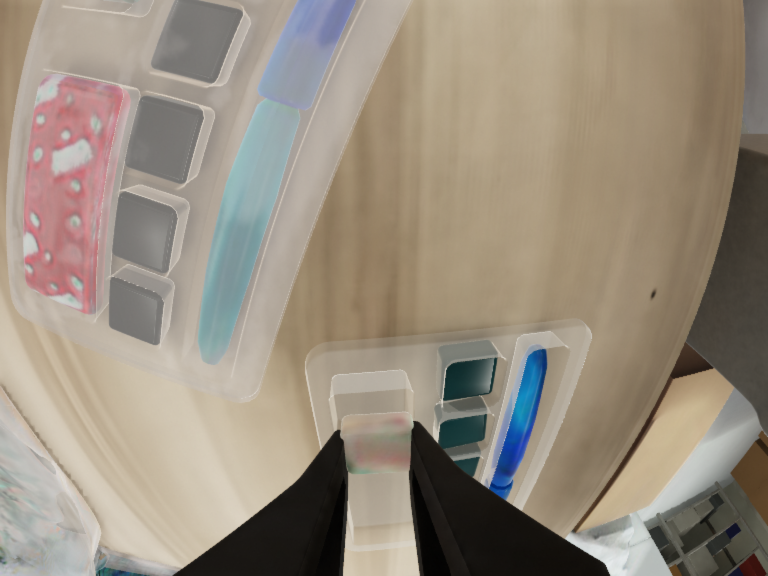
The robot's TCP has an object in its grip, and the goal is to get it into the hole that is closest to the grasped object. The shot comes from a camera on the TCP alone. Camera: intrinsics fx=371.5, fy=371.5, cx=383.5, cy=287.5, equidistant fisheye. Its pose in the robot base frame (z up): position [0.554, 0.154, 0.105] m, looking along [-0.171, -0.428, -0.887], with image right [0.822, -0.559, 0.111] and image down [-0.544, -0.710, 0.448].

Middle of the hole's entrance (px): [373, 419]
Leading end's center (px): [378, 433]
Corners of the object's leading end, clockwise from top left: [341, 412], [411, 408], [412, 451], [348, 454]
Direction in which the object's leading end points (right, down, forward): [-0.03, -0.35, 0.93]
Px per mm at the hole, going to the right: 2.8
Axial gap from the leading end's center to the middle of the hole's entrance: 14.8 mm
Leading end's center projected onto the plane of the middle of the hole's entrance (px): [374, 400]
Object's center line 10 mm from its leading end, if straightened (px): [381, 458]

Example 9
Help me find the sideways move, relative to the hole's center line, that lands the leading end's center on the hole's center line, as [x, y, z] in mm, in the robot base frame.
[-5.8, -7.6, 0.0]

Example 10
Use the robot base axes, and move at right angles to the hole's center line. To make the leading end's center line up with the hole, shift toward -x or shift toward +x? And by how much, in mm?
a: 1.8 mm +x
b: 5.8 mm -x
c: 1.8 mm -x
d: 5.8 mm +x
b

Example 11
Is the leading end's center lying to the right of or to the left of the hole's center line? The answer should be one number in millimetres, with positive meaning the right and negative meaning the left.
1.2

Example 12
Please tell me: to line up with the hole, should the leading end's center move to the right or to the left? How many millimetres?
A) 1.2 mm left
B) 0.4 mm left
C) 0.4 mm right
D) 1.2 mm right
A

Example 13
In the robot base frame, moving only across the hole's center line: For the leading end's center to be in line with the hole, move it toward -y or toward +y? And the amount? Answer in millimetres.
-y, 7.6 mm

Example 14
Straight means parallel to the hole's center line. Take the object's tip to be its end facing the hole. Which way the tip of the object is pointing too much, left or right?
It points too much to the right.

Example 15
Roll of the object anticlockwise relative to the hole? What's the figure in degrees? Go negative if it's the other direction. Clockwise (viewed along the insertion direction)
2

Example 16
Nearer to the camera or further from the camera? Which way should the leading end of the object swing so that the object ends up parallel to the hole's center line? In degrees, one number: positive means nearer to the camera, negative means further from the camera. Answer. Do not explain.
6

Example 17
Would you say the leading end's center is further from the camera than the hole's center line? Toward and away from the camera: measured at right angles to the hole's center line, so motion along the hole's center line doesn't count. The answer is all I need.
No

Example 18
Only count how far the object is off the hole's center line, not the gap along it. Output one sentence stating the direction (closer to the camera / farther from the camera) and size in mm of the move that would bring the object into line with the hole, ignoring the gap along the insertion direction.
Move it 9.5 mm farther from the camera.
